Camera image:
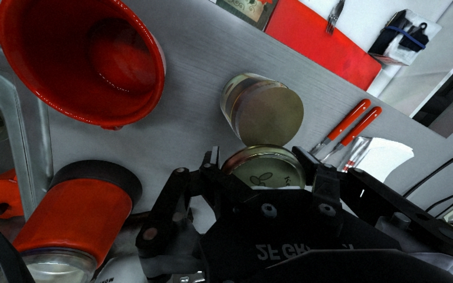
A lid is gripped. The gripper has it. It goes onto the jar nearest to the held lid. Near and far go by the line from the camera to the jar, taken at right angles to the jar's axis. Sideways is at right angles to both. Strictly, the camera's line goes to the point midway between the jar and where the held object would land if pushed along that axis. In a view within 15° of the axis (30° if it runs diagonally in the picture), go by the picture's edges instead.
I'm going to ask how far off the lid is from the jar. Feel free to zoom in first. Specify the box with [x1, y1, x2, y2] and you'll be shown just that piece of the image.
[130, 20, 330, 220]
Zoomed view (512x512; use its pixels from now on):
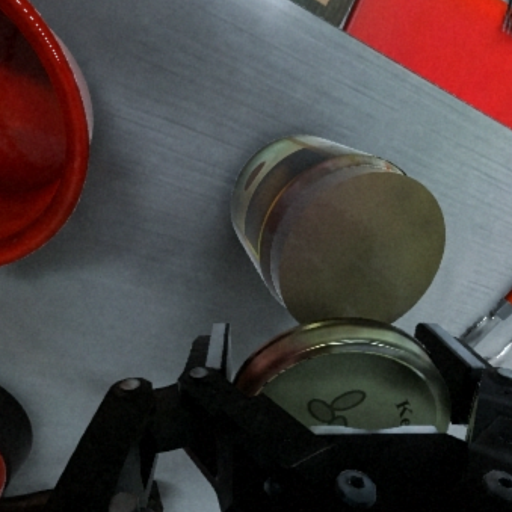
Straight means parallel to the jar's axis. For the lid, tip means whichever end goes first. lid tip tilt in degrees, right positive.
8
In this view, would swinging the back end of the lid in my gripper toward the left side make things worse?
Yes
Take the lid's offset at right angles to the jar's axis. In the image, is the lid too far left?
Yes
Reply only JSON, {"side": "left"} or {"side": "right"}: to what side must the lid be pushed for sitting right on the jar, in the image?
{"side": "right"}
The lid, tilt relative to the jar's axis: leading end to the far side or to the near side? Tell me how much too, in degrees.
Far side, 8°
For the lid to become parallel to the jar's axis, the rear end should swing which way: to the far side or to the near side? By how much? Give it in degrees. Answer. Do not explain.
Far side, 8°
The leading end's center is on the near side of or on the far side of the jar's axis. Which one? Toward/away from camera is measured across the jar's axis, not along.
Far side
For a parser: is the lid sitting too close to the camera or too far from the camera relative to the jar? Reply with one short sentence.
It is too far from the camera.
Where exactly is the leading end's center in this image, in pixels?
[332, 408]
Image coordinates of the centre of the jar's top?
[364, 264]
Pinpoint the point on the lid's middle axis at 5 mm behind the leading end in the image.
[335, 418]
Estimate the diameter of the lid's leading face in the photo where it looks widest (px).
216 px
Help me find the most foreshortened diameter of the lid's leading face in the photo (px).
160 px
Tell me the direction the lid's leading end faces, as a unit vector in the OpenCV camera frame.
[-0.02, -0.48, 0.87]
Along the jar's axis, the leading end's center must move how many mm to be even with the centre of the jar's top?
31 mm
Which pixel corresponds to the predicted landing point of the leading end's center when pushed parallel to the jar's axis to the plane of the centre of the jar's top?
[303, 357]
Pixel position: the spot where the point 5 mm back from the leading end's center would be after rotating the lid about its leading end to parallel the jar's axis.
[338, 418]
